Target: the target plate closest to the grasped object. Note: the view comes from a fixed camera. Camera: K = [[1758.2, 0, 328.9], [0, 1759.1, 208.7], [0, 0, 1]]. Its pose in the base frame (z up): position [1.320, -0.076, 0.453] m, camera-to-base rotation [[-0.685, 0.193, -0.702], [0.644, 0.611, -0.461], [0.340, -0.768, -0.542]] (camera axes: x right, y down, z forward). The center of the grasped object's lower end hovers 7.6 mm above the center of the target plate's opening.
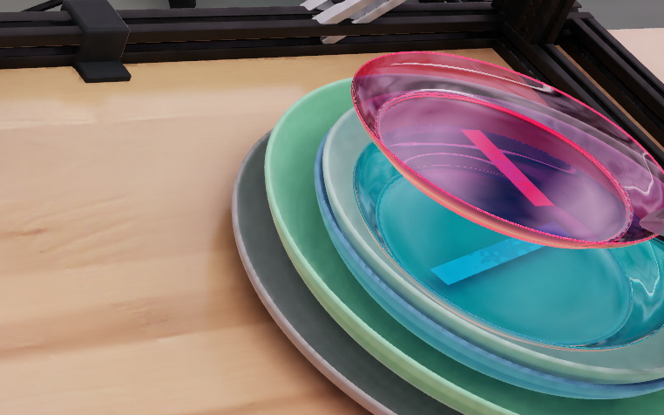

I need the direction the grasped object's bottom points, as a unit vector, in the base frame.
[0.05, 0.07, -1.00]
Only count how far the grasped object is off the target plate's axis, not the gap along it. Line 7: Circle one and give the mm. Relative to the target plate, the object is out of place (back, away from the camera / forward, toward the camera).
Back, away from the camera, 18 mm
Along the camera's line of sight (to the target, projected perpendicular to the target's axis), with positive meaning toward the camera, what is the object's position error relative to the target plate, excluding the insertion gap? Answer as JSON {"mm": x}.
{"mm": -18}
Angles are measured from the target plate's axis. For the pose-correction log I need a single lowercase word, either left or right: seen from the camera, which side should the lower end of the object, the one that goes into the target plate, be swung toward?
left
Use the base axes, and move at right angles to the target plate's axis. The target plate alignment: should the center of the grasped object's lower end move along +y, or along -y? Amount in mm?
+y, 28 mm
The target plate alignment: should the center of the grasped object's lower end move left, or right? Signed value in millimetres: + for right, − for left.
+22
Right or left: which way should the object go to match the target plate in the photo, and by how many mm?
Right, 22 mm
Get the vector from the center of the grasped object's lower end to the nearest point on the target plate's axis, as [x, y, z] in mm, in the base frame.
[6.4, 28.0, 0.0]
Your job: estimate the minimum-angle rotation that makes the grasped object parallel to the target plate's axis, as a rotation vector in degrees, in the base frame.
[-4, 3, 0]
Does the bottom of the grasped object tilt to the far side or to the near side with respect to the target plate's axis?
near side
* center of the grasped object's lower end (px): (503, 167)
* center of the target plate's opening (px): (530, 220)
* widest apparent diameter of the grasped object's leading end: 282 px
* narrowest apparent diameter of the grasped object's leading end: 118 px
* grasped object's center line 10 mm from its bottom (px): (511, 149)
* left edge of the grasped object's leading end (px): (376, 109)
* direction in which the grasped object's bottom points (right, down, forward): [-0.33, 0.82, 0.47]
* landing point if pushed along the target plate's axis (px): (496, 180)
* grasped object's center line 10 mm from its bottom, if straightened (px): (512, 150)
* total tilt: 5°
